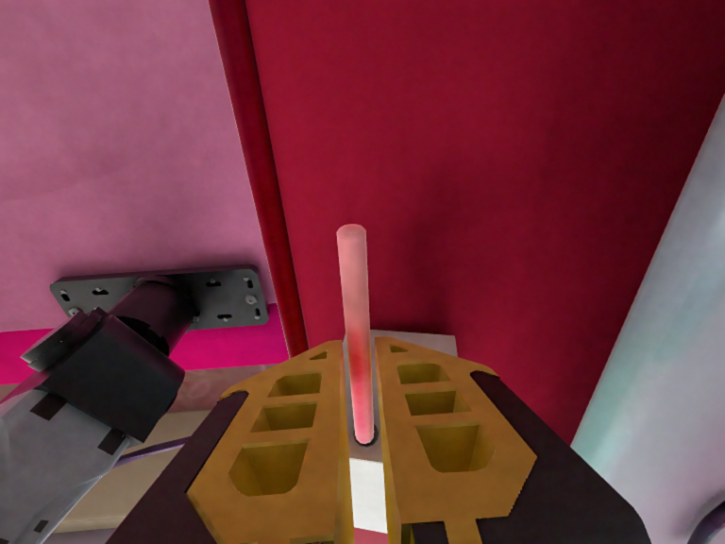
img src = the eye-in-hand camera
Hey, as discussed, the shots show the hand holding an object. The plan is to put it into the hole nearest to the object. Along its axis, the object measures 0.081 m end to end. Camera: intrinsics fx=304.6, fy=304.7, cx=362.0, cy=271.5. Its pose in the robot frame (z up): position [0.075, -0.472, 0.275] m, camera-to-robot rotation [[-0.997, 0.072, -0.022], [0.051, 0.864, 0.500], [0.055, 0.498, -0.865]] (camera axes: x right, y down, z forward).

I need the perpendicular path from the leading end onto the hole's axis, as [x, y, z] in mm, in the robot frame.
[-0.5, 0.0, -2.9]
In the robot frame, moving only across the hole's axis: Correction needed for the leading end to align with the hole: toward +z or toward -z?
-z
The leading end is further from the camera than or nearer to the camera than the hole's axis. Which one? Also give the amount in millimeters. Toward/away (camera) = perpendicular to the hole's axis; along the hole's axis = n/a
2.9 mm nearer
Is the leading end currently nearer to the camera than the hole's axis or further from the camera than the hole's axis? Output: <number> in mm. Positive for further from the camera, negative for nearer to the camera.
-2.9
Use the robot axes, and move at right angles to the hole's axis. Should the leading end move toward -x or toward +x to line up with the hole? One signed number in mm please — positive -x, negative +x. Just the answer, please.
+0.5
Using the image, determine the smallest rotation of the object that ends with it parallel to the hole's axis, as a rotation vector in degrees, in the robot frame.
[0, 0, 0]
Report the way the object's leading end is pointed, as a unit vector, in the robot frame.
[0.01, 1.00, 0.00]
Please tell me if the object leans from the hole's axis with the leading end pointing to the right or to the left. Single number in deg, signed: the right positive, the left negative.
0
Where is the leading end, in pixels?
(364, 434)
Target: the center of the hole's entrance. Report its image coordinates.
(365, 433)
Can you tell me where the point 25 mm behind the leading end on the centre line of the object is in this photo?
(361, 389)
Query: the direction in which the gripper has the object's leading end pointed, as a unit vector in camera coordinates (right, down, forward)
[0.04, 0.86, 0.50]
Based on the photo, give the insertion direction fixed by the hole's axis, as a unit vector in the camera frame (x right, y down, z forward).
[0.05, 0.86, 0.50]
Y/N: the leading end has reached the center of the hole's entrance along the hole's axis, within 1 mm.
no
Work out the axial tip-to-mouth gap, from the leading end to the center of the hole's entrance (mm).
4.1
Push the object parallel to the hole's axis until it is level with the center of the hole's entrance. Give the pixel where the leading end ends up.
(365, 440)
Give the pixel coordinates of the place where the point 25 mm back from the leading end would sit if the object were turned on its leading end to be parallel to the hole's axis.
(361, 389)
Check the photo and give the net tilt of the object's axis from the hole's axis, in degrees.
0
